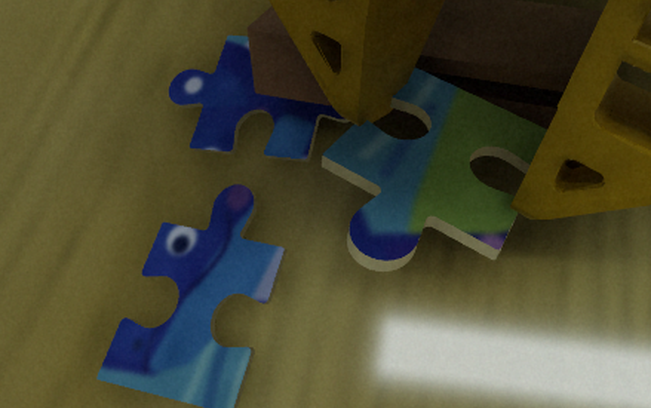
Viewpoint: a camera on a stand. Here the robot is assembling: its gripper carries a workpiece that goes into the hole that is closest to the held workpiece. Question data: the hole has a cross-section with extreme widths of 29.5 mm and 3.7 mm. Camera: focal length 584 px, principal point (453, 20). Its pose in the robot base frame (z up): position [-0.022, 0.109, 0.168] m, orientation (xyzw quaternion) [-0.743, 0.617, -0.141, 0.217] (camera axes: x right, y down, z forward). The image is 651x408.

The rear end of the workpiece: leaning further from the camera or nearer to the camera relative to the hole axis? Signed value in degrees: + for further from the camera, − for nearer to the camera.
-1
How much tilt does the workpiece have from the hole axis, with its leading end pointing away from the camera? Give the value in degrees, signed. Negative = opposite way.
1
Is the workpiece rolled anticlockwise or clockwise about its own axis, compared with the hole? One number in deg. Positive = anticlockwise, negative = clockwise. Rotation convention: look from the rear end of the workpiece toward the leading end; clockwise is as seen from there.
-11
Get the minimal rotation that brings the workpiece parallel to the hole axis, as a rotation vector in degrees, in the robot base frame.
[7, -2, 10]
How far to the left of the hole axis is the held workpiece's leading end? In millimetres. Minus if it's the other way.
0.4
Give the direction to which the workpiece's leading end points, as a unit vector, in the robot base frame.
[0.79, -0.21, -0.58]
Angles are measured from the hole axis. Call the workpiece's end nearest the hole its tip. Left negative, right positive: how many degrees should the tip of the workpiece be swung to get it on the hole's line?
-12°
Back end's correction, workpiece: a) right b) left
a
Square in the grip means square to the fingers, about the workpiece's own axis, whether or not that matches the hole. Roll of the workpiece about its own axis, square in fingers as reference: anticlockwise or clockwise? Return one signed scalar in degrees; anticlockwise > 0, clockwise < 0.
0
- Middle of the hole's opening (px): (487, 89)
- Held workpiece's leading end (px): (481, 103)
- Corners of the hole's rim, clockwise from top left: (411, 68), (569, 92), (566, 109), (410, 85)
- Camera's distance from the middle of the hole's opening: 10.9 cm
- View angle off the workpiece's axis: 36°
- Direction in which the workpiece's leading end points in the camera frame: [0.40, -0.36, 0.85]
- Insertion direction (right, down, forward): [0.20, -0.43, 0.88]
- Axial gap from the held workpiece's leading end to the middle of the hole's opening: 4.8 mm
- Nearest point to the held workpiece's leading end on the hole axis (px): (483, 103)
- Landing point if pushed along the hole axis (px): (485, 89)
